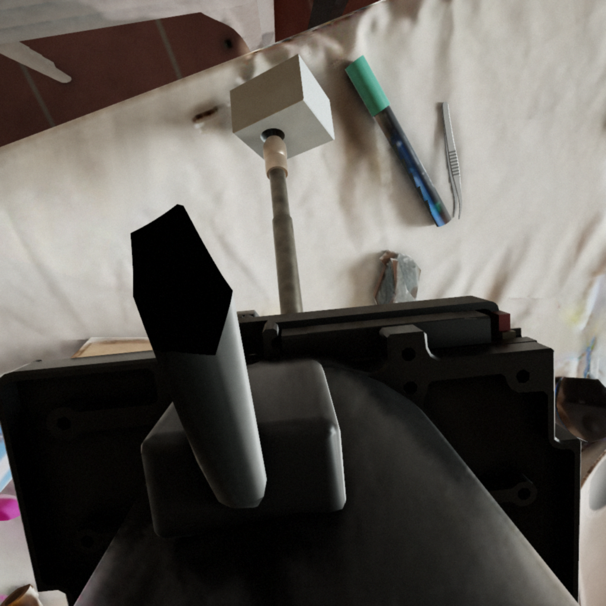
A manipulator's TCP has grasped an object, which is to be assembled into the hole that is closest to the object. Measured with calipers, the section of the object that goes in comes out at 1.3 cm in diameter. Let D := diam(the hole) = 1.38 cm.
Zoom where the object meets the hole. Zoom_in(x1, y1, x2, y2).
zoom_in(240, 110, 350, 220)
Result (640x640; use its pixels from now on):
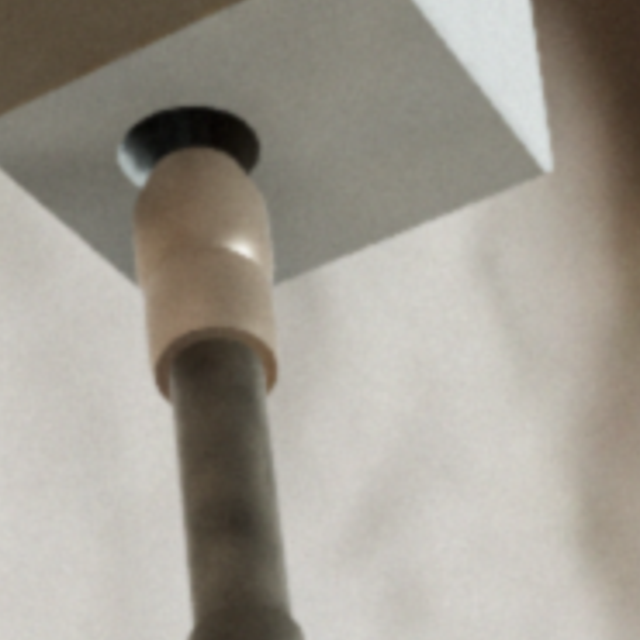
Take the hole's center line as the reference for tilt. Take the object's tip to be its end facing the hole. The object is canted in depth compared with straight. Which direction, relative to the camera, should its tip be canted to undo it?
Toward the camera
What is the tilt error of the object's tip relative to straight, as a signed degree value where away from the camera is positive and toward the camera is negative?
+13.1°
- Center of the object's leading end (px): [195, 181]
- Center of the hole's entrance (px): [189, 153]
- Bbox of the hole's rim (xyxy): [119, 106, 259, 197]
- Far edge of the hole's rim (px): [193, 197]
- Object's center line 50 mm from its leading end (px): [238, 575]
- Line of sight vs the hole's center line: 53.2°
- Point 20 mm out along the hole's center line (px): [206, 332]
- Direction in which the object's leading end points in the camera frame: [-0.11, -0.89, 0.45]
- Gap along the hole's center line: 3 mm
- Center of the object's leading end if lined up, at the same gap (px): [192, 179]
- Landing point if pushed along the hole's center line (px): [193, 155]
